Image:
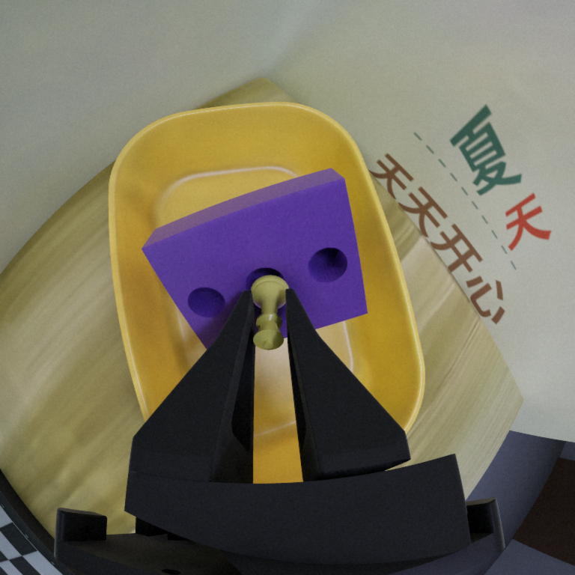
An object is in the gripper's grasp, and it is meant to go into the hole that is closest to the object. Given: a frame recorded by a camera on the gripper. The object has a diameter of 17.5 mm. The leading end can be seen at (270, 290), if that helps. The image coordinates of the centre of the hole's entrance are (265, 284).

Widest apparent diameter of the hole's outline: 40 px
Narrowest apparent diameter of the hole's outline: 33 px
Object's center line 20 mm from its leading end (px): (270, 320)
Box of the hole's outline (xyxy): [244, 267, 285, 300]
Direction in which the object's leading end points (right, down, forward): [-0.05, -0.59, 0.81]
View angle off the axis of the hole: 35°
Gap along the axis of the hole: 2 mm
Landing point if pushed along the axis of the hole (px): (269, 287)
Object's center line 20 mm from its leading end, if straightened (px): (273, 319)
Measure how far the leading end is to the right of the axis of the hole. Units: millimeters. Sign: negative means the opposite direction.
2
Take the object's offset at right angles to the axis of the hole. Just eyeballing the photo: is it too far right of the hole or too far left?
It's too far right.
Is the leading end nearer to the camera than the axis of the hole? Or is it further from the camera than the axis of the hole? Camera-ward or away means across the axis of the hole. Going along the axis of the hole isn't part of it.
Further
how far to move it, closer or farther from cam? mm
closer, 2 mm
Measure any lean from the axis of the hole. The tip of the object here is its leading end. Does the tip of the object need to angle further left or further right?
Further left
